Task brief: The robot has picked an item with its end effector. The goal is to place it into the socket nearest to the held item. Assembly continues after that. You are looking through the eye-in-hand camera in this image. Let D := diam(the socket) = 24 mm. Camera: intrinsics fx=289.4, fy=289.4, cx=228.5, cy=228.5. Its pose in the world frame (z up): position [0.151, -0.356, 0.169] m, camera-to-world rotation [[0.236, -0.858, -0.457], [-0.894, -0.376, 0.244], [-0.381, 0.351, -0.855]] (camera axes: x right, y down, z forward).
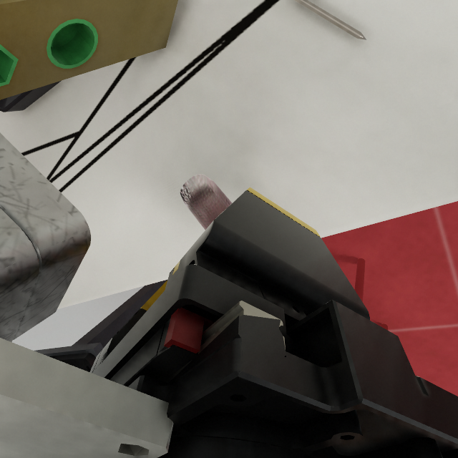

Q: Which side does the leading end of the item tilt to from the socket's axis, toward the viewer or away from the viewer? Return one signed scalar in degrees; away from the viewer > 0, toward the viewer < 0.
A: 14
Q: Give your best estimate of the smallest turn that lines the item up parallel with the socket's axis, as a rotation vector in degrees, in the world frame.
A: [10, -6, -6]
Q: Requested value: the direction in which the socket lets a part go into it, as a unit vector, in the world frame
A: [0.51, 0.86, 0.00]
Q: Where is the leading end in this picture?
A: [190, 182]
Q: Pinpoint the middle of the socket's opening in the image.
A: [73, 45]
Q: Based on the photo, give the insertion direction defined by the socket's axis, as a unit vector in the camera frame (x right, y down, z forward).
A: [-0.65, -0.76, -0.02]
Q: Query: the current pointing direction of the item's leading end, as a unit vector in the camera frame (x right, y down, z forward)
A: [-0.62, -0.75, 0.21]
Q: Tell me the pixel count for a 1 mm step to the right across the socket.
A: 2.0
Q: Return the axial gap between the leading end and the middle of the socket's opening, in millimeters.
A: 91.9 mm
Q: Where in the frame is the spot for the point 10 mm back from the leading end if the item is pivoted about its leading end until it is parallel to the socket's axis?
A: [203, 197]
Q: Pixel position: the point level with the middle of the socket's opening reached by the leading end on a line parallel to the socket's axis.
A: [73, 45]
